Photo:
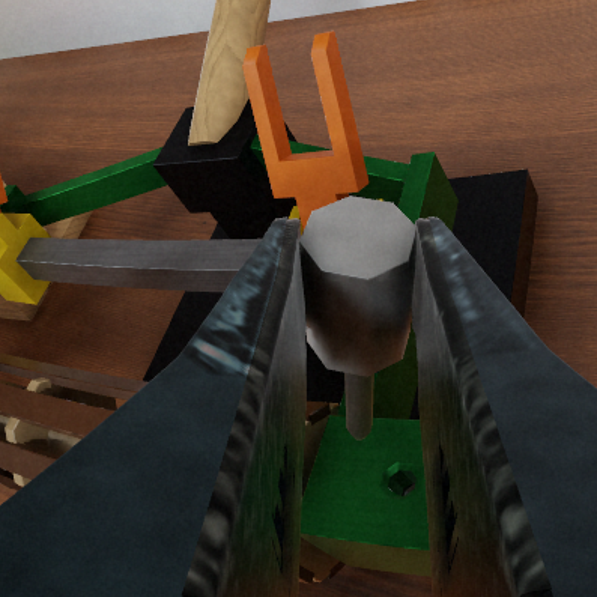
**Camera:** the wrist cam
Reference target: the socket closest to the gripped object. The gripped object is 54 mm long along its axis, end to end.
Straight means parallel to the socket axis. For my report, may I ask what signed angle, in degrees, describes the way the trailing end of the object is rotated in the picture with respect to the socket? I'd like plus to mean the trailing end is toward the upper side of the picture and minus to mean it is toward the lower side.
+2°

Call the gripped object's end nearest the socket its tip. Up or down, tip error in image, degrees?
Down 2°

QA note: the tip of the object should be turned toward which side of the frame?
Right

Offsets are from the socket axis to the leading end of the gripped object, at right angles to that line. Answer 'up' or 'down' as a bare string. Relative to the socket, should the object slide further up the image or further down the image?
down
